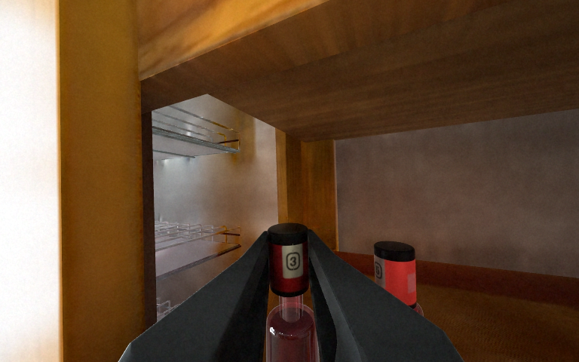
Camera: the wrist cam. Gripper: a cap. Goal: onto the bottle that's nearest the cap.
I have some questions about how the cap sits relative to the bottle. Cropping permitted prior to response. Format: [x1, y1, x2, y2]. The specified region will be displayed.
[240, 210, 350, 320]
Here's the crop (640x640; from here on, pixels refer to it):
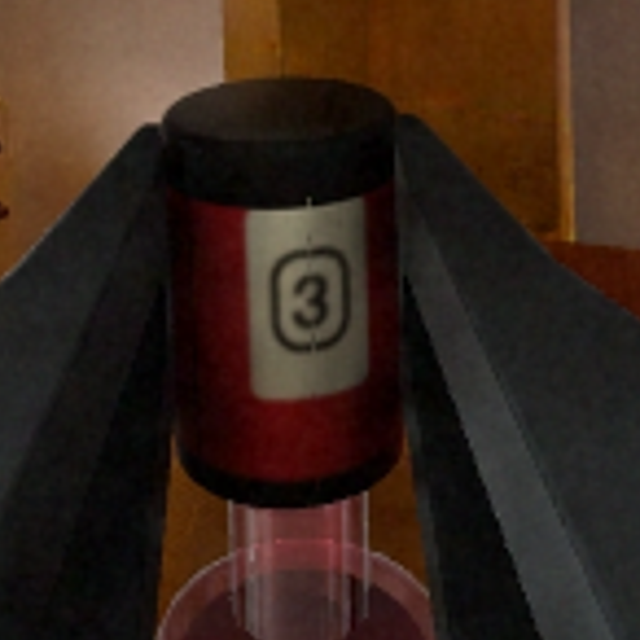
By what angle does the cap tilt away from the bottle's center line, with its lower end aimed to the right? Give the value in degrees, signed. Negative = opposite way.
0
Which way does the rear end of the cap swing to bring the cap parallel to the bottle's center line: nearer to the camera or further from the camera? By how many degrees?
5° further
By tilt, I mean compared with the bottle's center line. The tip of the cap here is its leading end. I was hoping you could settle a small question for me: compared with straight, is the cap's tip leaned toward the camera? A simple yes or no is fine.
No
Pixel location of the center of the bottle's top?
x=297, y=478
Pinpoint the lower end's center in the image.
x=290, y=435
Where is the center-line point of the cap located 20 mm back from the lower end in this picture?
x=283, y=229
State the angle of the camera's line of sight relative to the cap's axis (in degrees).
59
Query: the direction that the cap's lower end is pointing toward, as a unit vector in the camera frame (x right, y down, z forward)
[0.03, 1.00, 0.07]
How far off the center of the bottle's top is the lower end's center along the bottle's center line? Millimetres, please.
3.9 mm
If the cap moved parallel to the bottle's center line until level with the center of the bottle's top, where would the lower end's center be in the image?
x=291, y=477
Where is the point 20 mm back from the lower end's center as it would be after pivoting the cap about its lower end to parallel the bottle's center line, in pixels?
x=284, y=223
